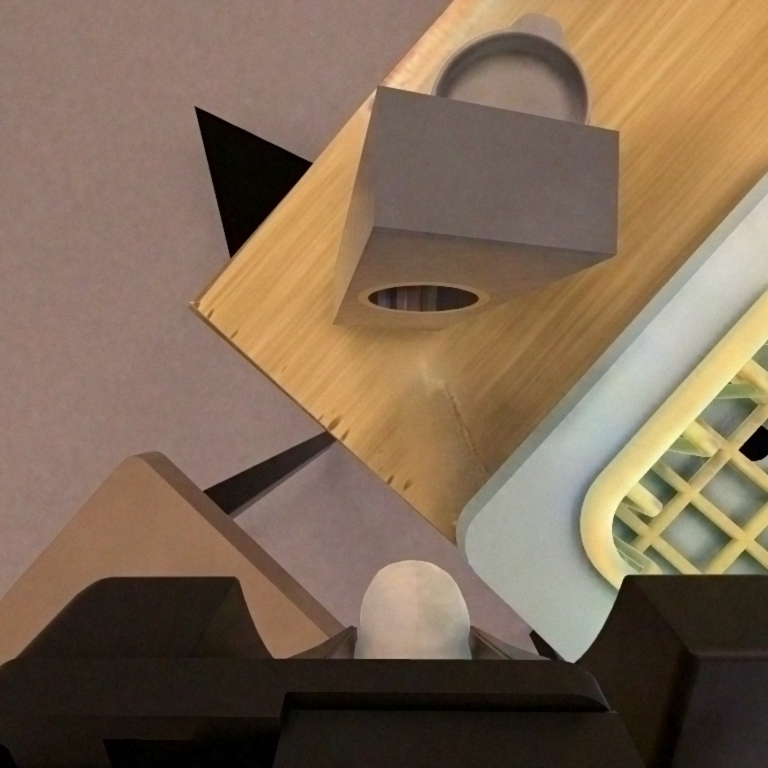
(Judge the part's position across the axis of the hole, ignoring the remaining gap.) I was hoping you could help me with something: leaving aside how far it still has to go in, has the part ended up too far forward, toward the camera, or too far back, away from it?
forward
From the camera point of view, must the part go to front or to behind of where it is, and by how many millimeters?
To behind, 3.5 mm
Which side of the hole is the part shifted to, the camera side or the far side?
The camera side, 3.5 mm.
